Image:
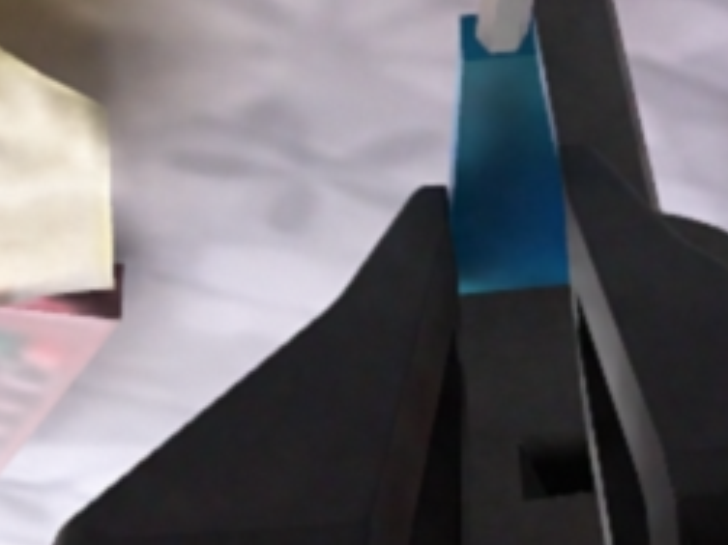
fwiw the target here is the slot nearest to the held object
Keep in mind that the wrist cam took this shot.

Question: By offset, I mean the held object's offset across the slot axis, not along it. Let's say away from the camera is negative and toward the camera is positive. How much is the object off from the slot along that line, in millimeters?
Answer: -8.7 mm
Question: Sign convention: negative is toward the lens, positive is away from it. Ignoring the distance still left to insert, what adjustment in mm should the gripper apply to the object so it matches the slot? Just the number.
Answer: -8.7
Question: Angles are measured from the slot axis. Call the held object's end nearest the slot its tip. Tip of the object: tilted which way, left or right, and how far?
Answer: 11° to the left
